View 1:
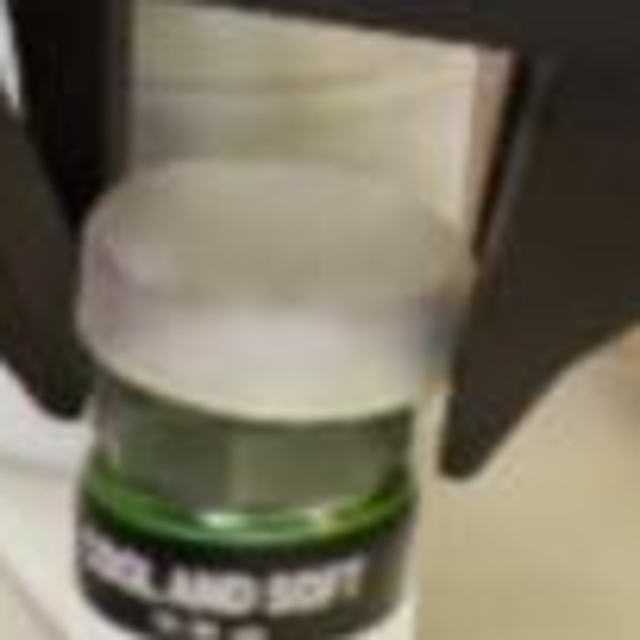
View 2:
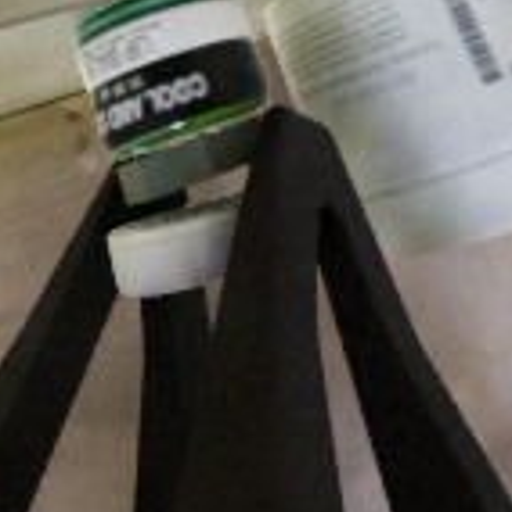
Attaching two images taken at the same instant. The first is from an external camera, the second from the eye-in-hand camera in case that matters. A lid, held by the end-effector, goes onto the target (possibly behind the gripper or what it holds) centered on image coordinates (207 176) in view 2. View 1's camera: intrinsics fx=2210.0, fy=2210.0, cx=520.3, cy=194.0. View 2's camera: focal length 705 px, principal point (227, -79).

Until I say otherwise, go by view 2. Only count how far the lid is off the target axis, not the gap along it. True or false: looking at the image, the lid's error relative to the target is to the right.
False

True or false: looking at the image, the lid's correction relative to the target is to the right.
True

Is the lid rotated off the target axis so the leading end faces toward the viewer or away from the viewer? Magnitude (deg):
Away, 1°

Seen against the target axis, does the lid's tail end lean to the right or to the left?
Left

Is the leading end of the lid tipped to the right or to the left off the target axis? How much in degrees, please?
Right, 5°
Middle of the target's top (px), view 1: (255, 370)
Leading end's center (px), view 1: (272, 330)
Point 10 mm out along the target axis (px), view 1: (260, 259)
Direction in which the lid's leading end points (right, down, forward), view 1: [-0.14, 0.92, 0.37]
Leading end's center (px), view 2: (205, 205)
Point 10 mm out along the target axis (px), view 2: (228, 237)
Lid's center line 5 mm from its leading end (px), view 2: (213, 238)
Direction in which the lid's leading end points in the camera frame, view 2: [-0.25, -0.92, 0.31]
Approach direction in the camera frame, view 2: [-0.33, -0.90, 0.28]
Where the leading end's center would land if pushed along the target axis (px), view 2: (197, 179)
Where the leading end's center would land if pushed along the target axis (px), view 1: (270, 376)
